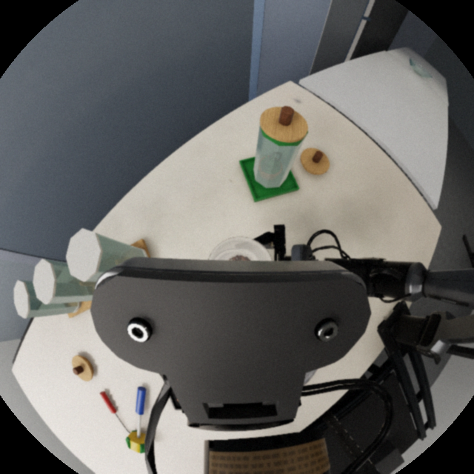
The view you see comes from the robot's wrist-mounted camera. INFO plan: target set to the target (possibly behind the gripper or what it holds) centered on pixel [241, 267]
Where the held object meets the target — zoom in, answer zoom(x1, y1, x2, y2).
zoom(180, 210, 280, 310)
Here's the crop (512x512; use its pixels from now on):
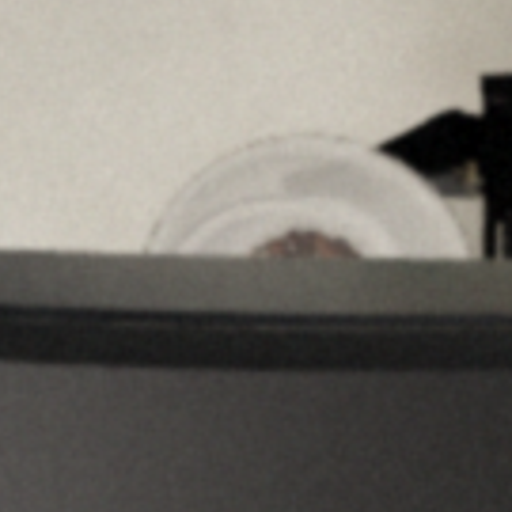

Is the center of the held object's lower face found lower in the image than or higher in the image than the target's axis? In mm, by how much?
5 mm lower

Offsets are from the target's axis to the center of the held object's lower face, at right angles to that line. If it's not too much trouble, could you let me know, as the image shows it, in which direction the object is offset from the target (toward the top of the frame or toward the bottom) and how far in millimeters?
Toward the bottom of the frame, 5 mm

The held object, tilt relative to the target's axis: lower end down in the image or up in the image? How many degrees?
Unclear from this view: somewhere between 17.0 deg up and 54.0 deg down. I'd look again from closer, or from another side.
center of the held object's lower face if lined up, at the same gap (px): (314, 290)
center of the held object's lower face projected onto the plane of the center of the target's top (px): (274, 315)
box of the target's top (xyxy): [216, 196, 410, 389]

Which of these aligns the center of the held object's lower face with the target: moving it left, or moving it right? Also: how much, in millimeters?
8 mm right

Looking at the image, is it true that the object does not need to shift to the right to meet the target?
No

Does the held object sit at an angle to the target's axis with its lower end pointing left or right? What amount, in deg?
Can't tell exactly from this view: probably between 19.0 deg left and 52.0 deg right. A closer look or another angle would help.
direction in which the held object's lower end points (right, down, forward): [-0.06, 0.06, 1.00]
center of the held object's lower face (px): (273, 313)
